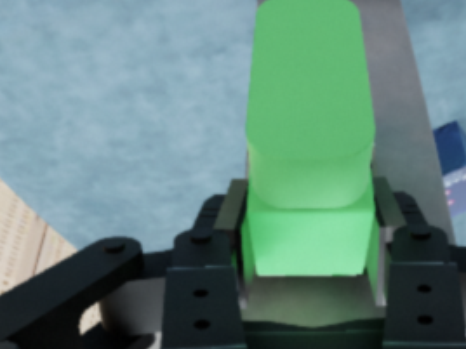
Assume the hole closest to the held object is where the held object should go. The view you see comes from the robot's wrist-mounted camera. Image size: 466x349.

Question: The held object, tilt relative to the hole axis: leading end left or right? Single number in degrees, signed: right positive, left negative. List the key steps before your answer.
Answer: Leading end at (308, 189)
50 mm back along its center line: (310, 79)
If it were straight, that would be at (309, 82)
The difference has a component of 1.0 px right
At about 3.89 px/mm, that's 1.0 / 3.89 = 0.3 mm
Its rear end leans asin(0.3 / 50) = 0° that way
Answer: 0

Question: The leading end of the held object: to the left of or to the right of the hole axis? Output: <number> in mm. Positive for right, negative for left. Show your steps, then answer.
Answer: Leading end at (308, 189), hole at (332, 189)
Gap along the axis ≈ 4.8 mm
Pushed straight in, it lands at (308, 197)
Its miss has a component of 23.5 px left
Scale that way ≈ 2.99 px/mm
Offset = 23.5 / 2.99 = 7.9 mm
Answer: -7.9

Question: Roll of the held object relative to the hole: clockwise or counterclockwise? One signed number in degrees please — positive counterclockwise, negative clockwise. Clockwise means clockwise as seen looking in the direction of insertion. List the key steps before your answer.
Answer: Across its leading end, its midline runs from (260, 189) to (356, 189)
Matched to the hole, that would run from (260, 190) to (356, 188)
So it's rolled about 1° clockwise
Answer: -1

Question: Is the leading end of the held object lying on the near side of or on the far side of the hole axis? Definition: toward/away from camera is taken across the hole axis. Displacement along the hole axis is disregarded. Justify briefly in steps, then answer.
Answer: Leading end at (308, 189), hole at (332, 189)
Gap along the axis ≈ 4.8 mm
Pushed straight in, it lands at (308, 197)
Its miss has a component of 8.7 px to the near side
Scale that way ≈ 2.49 px/mm
Offset = 8.7 / 2.49 = 3.5 mm
Answer: Near side

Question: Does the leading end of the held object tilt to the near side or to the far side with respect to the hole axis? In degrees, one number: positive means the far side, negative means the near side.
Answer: -1

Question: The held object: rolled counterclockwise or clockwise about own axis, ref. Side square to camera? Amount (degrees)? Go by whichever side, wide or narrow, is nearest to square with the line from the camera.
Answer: 2° counterclockwise

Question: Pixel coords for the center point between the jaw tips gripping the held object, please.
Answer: (309, 217)

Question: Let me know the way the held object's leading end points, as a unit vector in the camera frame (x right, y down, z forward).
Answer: [-0.02, 0.74, 0.67]

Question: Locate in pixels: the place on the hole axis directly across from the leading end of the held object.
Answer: (333, 181)

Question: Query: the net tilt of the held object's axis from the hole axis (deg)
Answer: 1
